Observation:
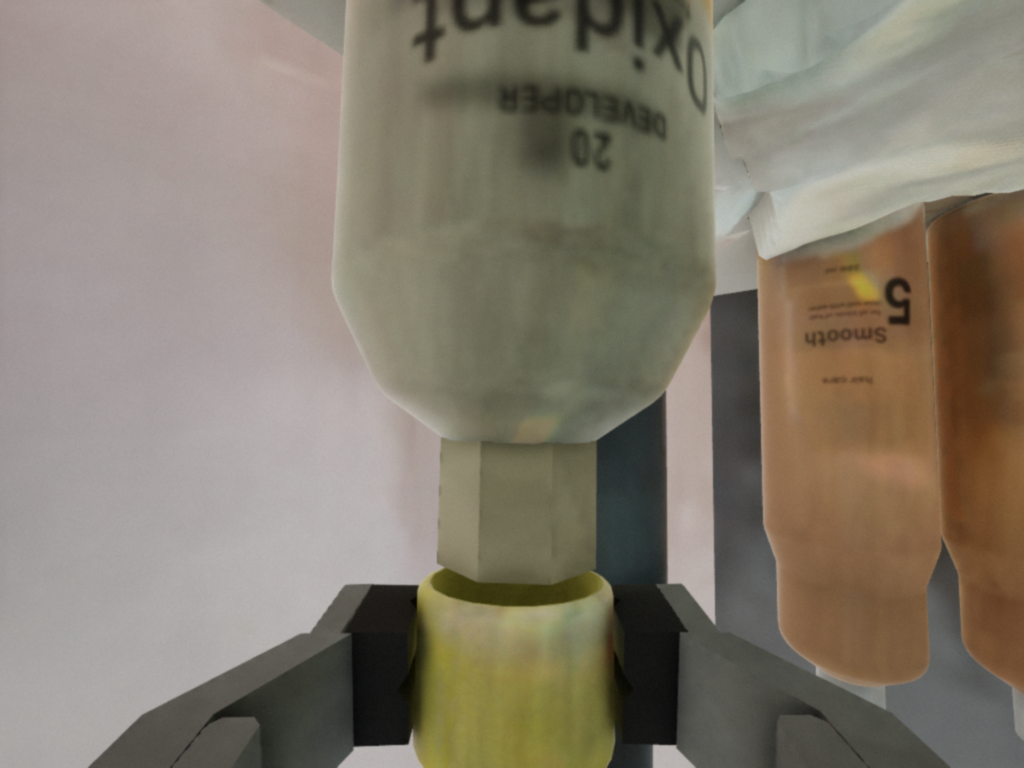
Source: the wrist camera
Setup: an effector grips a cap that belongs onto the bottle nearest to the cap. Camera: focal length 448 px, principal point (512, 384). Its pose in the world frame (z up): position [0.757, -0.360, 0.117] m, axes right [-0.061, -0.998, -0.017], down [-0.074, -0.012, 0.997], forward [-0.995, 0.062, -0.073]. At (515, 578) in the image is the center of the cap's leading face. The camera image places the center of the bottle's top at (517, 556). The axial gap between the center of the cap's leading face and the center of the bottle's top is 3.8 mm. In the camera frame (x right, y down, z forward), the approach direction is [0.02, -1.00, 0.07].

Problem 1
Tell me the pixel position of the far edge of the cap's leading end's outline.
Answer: (515, 557)

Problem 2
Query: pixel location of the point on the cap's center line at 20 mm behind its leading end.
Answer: (514, 702)

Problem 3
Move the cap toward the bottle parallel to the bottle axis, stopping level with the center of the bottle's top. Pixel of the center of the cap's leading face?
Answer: (515, 556)

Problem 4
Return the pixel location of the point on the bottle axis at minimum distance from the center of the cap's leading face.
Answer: (516, 578)

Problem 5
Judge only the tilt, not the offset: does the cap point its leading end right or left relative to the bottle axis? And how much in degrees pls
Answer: 0 degrees

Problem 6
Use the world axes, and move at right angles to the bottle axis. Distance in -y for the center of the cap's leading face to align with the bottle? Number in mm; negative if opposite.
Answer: 0.3

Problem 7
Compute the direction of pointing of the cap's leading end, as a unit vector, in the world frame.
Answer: [-0.09, 0.01, -1.00]

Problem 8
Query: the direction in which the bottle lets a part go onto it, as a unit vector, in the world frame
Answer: [0.00, 0.00, -1.00]

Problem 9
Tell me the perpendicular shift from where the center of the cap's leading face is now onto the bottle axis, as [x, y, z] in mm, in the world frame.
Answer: [-0.1, -0.3, 0.0]

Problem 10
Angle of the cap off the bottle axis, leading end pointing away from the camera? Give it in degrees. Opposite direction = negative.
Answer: 5

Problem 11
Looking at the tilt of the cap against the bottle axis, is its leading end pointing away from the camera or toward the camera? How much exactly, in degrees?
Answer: Away, 5 degrees

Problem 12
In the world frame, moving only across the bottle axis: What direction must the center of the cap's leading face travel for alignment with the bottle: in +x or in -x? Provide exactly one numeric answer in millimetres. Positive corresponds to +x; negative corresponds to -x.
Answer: -0.1
